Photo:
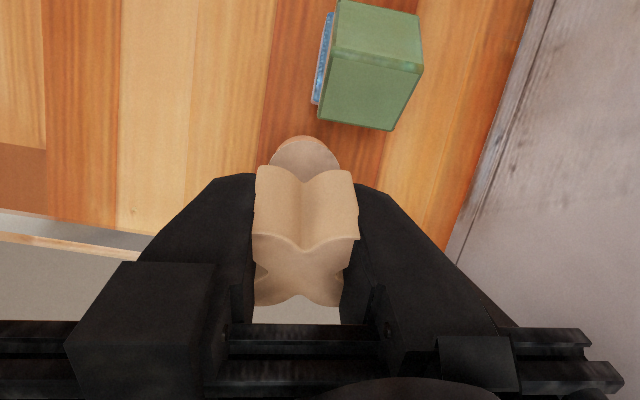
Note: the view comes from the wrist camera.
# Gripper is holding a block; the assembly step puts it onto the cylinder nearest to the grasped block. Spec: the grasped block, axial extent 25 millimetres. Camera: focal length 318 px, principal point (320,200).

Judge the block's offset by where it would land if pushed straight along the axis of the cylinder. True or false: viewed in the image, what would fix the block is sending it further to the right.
True
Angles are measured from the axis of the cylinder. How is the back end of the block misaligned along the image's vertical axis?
Tilted down
